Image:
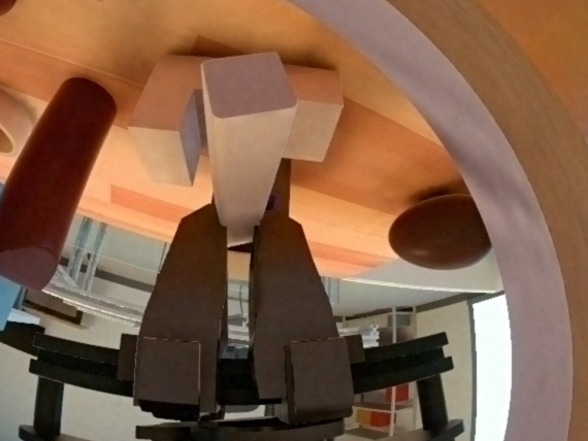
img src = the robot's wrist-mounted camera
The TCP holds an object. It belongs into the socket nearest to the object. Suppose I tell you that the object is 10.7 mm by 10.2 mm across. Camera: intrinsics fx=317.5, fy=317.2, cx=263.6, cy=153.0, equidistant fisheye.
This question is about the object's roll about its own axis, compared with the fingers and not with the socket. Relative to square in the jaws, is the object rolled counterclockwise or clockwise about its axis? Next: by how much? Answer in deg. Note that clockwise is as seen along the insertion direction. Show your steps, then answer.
Across its leading end, its midline runs from (219, 233) to (252, 226)
Square in the fingers, that would run from (219, 229) to (253, 230)
So it's rolled about 14° counterclockwise
Final answer: 14° counterclockwise
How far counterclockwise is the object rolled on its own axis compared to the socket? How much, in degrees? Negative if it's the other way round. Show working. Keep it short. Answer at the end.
Across its leading end, its midline runs from (219, 233) to (252, 226)
Matched to the socket, that would run from (219, 227) to (253, 231)
So it's rolled about 20° counterclockwise
Final answer: 20
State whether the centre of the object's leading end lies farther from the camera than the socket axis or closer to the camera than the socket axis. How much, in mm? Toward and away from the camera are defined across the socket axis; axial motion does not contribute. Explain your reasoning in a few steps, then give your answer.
Leading end at (236, 229), socket at (255, 210)
Gap along the axis ≈ 2.9 mm
Pushed straight in, it lands at (235, 233)
Its miss has a component of 25.6 px closer to the camera
Scale that way ≈ 2.74 px/mm
Offset = 25.6 / 2.74 = 9.3 mm
Final answer: 9.3 mm closer
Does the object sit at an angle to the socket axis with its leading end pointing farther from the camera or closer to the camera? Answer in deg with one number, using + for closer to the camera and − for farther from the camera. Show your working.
If it were straight, the object would be seen about 22° from end-on
It's seen about 15° from end-on
Its rear end leans 22 - 15 = 7° closer to the camera, so its leading end points farther from the camera
Final answer: -7
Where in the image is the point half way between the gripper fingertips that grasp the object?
(239, 220)
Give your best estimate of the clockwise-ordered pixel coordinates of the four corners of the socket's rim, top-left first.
(237, 190), (276, 195), (274, 230), (232, 225)
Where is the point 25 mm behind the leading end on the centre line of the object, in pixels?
(238, 203)
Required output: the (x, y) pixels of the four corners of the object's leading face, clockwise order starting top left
(216, 218), (248, 211), (256, 241), (223, 248)
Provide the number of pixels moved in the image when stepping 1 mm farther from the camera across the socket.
2.6
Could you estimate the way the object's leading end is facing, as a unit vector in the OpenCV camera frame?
[-0.10, 0.48, 0.87]
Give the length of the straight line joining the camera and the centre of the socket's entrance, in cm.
10.8 cm
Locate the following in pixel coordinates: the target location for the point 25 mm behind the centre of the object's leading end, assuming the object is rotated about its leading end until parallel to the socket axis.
(240, 192)
